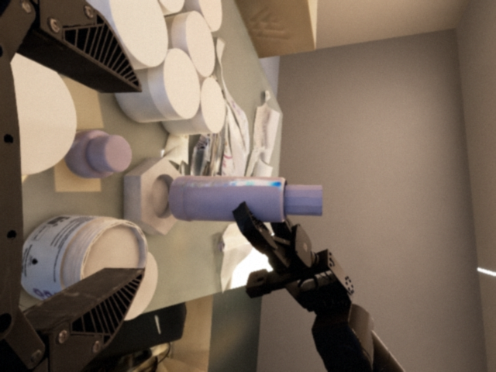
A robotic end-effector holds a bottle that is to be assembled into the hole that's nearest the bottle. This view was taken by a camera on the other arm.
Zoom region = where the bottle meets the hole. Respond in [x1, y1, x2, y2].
[120, 90, 370, 340]
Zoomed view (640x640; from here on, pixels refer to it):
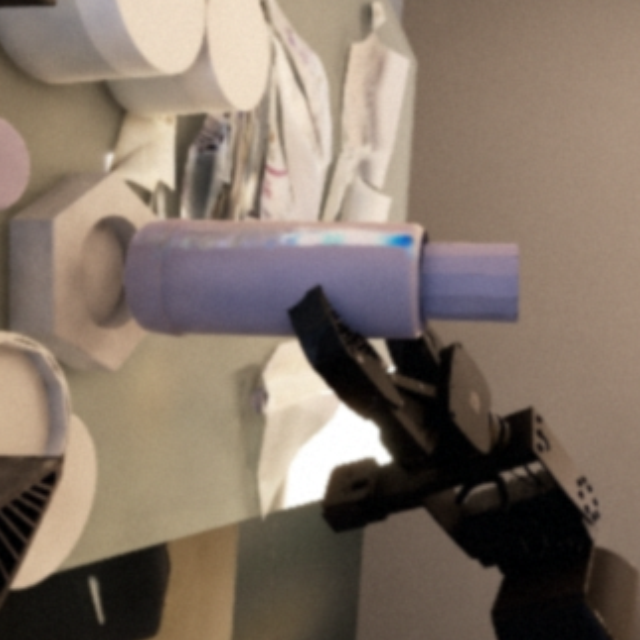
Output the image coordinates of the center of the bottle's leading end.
[149, 276]
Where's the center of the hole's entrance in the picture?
[114, 272]
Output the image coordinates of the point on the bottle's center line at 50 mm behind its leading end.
[221, 277]
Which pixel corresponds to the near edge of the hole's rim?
[76, 270]
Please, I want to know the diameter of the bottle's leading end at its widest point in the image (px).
104 px
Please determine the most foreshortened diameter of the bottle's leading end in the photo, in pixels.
52 px
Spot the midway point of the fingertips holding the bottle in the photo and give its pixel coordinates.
[304, 253]
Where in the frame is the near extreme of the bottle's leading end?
[121, 275]
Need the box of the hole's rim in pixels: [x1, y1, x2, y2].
[76, 215, 147, 329]
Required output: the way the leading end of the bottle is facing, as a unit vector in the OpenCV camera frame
[-0.97, 0.00, 0.25]
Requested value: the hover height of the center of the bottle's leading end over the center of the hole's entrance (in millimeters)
29 mm
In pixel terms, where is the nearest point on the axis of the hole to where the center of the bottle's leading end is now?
[151, 273]
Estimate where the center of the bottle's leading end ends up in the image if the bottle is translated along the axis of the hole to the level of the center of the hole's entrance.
[112, 275]
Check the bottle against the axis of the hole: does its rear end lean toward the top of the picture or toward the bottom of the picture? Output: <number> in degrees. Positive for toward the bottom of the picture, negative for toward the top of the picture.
-0.6
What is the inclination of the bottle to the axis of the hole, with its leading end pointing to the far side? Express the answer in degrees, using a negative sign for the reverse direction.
-5.3
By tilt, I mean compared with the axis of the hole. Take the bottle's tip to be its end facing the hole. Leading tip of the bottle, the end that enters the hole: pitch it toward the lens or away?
Away
